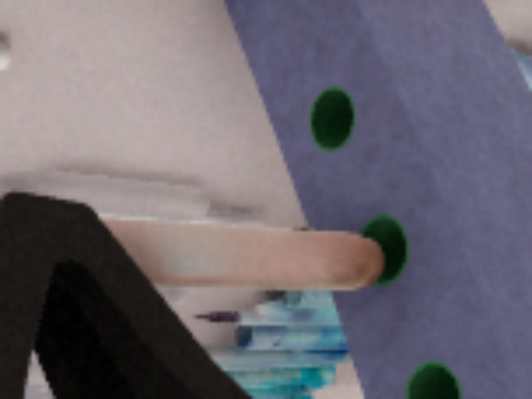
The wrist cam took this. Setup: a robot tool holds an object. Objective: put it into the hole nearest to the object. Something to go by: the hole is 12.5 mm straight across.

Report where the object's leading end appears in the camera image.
(367, 262)
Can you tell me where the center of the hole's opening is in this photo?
(382, 250)
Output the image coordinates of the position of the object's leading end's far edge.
(350, 261)
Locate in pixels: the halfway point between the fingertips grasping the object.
(30, 224)
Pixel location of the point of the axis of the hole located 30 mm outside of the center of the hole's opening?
(268, 245)
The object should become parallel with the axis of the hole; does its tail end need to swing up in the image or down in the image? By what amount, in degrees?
0°
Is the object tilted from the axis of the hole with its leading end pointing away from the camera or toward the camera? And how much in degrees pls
toward, 1°
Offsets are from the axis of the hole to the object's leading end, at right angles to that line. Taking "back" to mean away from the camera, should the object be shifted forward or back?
forward
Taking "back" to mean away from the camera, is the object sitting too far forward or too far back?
too far back
